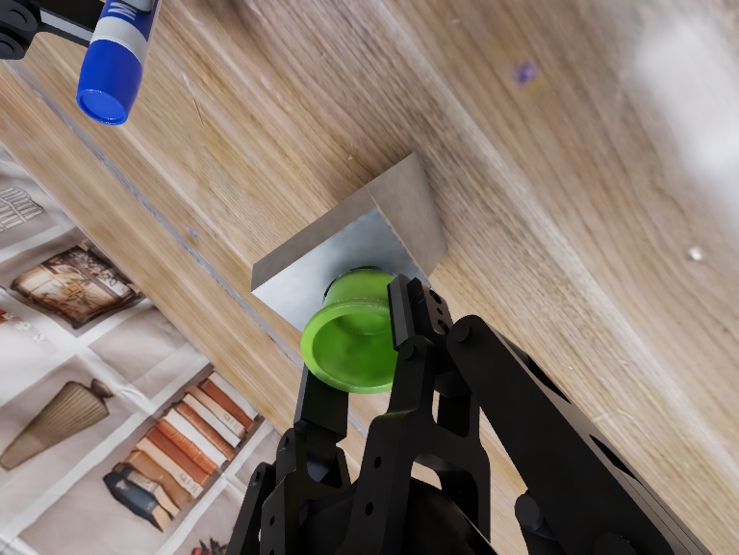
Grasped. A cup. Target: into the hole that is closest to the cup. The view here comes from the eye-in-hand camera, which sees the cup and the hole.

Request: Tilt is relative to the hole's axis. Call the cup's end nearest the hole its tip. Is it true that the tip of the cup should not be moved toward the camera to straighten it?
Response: No
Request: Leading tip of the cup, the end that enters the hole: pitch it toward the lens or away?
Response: Toward the lens
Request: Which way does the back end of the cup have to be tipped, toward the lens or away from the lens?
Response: Away from the lens
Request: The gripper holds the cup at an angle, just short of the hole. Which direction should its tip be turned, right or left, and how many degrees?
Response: Left, 14 degrees
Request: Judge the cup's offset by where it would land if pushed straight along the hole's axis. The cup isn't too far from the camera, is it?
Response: No, it isn't.
